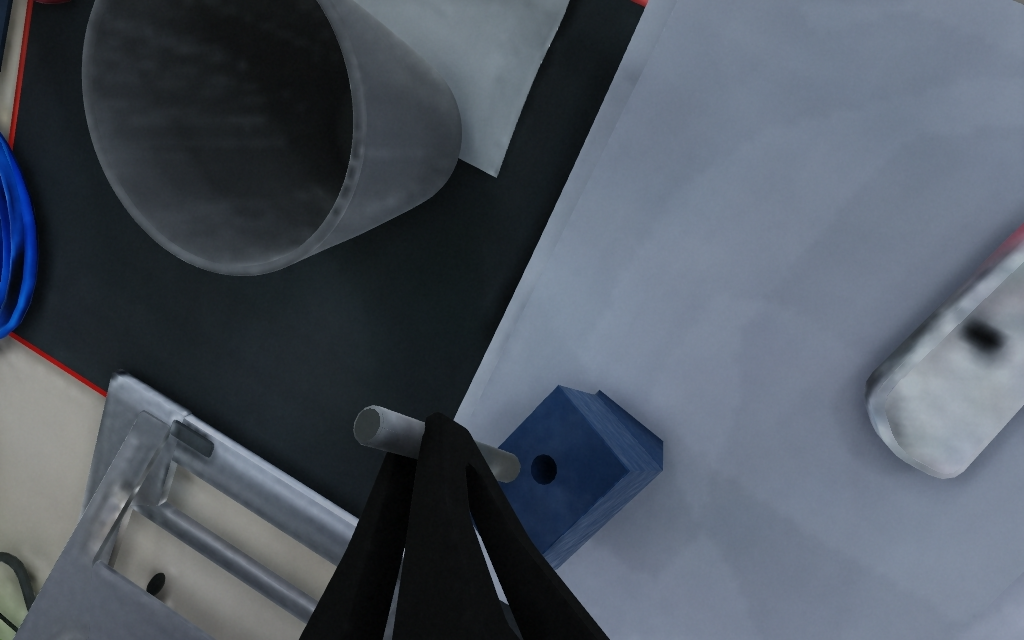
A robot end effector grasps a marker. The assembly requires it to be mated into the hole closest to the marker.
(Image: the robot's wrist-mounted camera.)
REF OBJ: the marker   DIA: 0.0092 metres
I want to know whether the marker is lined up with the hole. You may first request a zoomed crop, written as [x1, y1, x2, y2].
[470, 420, 580, 530]
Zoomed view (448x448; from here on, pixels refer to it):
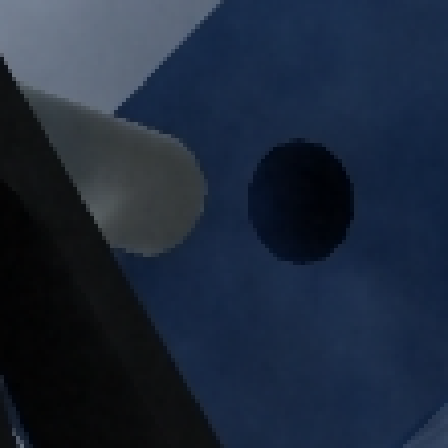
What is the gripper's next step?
Swing the marker's back end 8° toward the bottom of the picture and 2° further from the camera, pivoting on its leading end. Shift the marker 1.4 mm nearer to the camera. Then slide it straight in.
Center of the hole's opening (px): [300, 201]
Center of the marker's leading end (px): [157, 195]
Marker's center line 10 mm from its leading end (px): [92, 175]
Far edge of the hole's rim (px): [247, 201]
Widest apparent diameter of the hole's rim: 123 px
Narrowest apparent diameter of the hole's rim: 105 px
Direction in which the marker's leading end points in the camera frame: [0.47, 0.36, 0.80]
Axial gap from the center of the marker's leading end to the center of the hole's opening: 20.9 mm
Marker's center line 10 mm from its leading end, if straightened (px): [86, 195]
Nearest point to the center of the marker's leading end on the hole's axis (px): [173, 202]
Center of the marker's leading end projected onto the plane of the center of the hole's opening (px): [285, 195]
